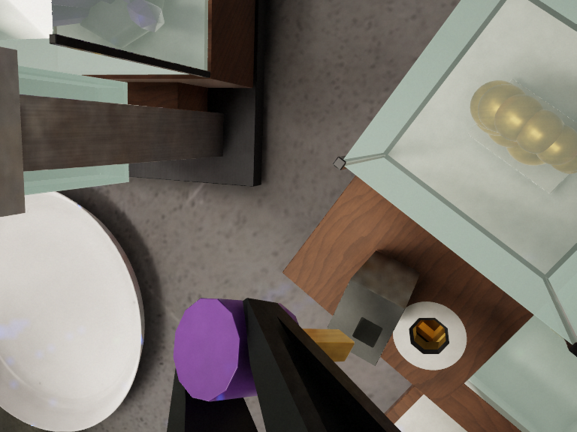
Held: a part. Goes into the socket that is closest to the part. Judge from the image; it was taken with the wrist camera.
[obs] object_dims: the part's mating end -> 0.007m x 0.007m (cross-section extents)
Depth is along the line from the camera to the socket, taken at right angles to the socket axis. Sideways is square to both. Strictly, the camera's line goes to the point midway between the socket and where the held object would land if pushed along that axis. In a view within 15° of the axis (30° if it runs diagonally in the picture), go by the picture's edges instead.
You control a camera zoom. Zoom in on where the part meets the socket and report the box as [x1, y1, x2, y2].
[300, 260, 420, 380]
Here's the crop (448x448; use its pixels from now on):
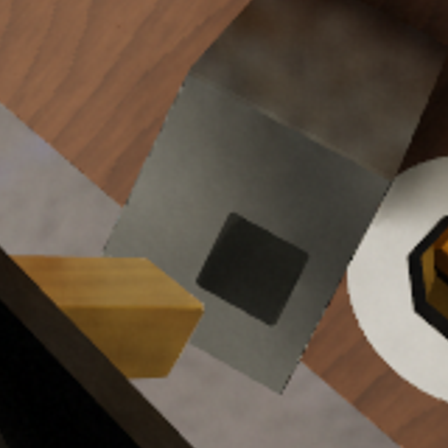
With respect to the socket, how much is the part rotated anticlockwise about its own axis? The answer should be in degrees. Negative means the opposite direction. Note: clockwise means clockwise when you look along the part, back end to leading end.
1
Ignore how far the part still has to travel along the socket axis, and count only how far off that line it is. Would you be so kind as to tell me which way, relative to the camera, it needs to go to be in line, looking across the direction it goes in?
Away from the camera
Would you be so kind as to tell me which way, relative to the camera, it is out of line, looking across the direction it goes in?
Toward the camera
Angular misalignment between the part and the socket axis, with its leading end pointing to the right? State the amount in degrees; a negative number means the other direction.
27
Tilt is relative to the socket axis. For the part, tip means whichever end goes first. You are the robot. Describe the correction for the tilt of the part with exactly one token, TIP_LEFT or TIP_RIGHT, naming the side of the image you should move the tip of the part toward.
TIP_LEFT
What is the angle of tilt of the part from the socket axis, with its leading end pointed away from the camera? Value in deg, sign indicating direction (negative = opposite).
6
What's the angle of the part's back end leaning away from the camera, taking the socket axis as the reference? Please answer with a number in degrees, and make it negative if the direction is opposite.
-6
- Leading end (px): (175, 316)
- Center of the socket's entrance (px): (251, 269)
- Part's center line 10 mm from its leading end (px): (104, 318)
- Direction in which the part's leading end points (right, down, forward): [0.64, 0.18, 0.74]
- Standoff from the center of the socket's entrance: 19 mm
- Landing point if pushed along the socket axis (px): (224, 239)
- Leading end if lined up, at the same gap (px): (205, 350)
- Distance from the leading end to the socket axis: 4 mm
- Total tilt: 27°
